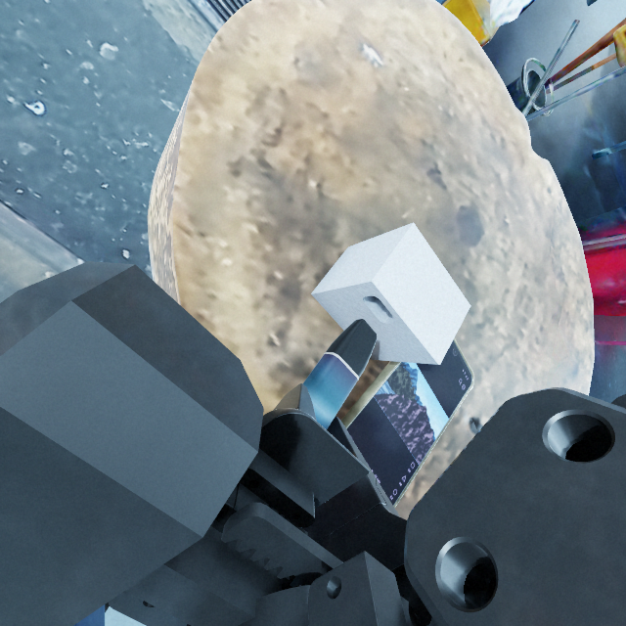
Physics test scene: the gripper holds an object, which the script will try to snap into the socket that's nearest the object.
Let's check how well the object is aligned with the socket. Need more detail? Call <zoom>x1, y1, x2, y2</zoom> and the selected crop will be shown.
<zoom>290, 270, 450, 430</zoom>
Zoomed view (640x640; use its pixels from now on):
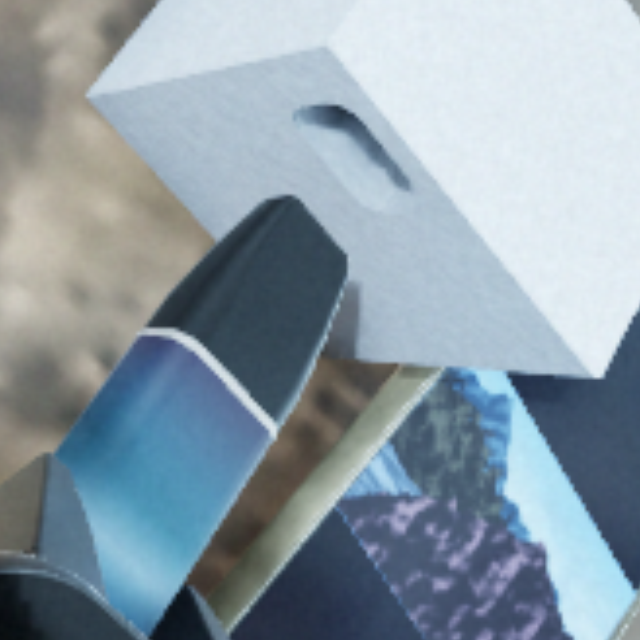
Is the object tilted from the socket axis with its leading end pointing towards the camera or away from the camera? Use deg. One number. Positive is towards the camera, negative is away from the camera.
-1.0
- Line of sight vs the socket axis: 59.2°
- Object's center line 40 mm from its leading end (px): (152,466)
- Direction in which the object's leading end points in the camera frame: [0.56, -0.71, 0.42]
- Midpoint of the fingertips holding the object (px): (77,541)
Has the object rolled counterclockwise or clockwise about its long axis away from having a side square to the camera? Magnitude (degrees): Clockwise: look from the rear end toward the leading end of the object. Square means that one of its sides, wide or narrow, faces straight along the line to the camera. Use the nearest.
Clockwise, 31.2°
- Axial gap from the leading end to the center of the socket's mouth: 14.2 mm
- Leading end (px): (312,228)
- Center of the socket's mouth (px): (357,160)
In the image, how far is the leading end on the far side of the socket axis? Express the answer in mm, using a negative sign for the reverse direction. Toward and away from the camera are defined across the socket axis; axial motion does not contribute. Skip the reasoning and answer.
-2.4
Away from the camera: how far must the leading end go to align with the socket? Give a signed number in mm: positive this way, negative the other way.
2.4
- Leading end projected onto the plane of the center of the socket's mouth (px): (363,153)
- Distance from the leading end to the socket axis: 2.4 mm
